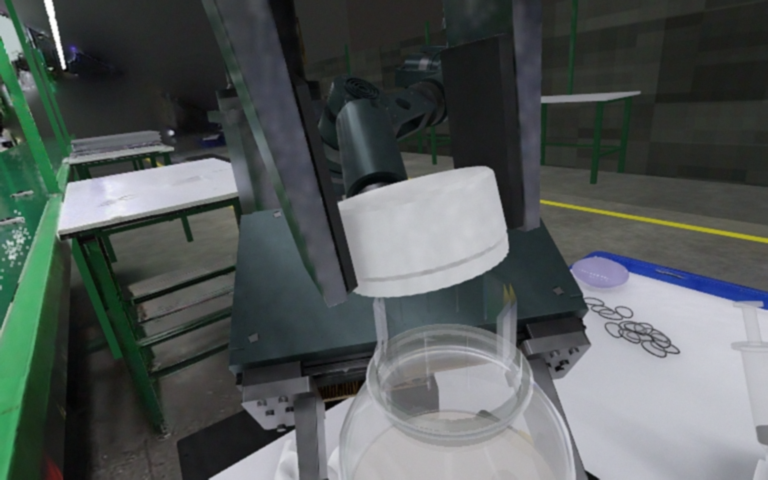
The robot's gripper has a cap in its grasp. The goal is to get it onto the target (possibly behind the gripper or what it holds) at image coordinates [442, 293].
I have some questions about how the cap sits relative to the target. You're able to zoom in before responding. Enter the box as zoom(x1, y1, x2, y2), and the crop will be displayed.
zoom(260, 100, 550, 390)
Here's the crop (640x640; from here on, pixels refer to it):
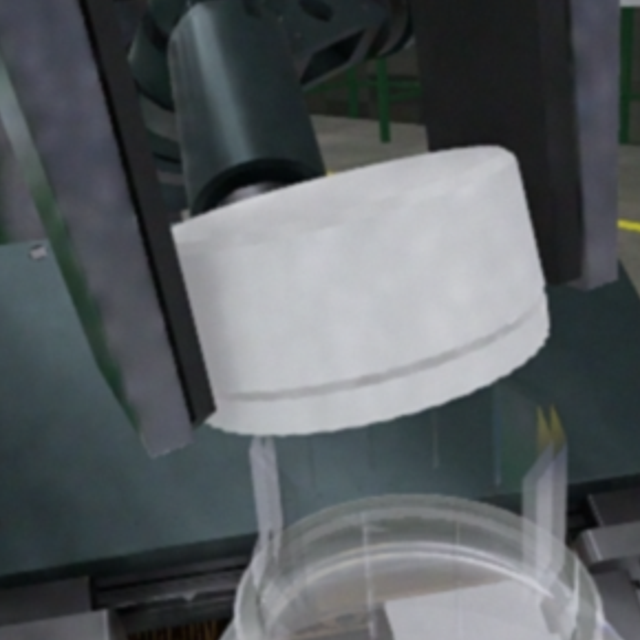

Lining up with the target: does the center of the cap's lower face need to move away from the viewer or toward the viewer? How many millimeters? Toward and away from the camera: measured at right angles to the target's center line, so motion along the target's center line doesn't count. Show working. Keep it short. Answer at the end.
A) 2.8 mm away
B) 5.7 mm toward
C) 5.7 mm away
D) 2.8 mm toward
Bottom at x=366, y=359, target at x=403, y=426
Gap along the axis ≈ 6.8 mm
Pushed straight on, it lands at x=370, y=415
Its miss has a component of 12.4 px away from the viewer
Scale that way ≈ 4.42 px/mm
Offset = 12.4 / 4.42 = 2.8 mm
So: D

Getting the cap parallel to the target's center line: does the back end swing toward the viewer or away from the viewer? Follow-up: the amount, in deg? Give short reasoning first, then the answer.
If it were straight, the cap would be seen about 66° from end-on
It's seen about 73° from end-on
Its back end leans 73 - 66 = 7° away from the viewer, so its bottom points toward the viewer
So: toward, 7 deg

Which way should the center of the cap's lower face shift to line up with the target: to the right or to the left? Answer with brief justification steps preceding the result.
Bottom at x=366, y=359, target at x=403, y=426
Gap along the axis ≈ 6.8 mm
Pushed straight on, it lands at x=370, y=415
Its miss has a component of 32.1 px to the left
Scale that way ≈ 9.29 px/mm
Offset = 32.1 / 9.29 = 3.5 mm
So: right

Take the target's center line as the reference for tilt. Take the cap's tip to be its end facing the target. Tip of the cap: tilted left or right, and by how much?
Right by 10°

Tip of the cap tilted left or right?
Right

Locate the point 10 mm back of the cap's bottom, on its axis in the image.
x=344, y=270

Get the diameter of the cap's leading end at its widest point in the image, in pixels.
365 px

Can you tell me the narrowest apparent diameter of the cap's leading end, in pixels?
108 px

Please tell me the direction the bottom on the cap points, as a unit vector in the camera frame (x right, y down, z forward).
[0.26, 0.94, 0.21]

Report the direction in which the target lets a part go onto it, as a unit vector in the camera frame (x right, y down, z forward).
[0.10, 0.93, 0.35]

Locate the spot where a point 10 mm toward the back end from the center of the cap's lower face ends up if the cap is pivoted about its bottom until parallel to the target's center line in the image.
x=361, y=271
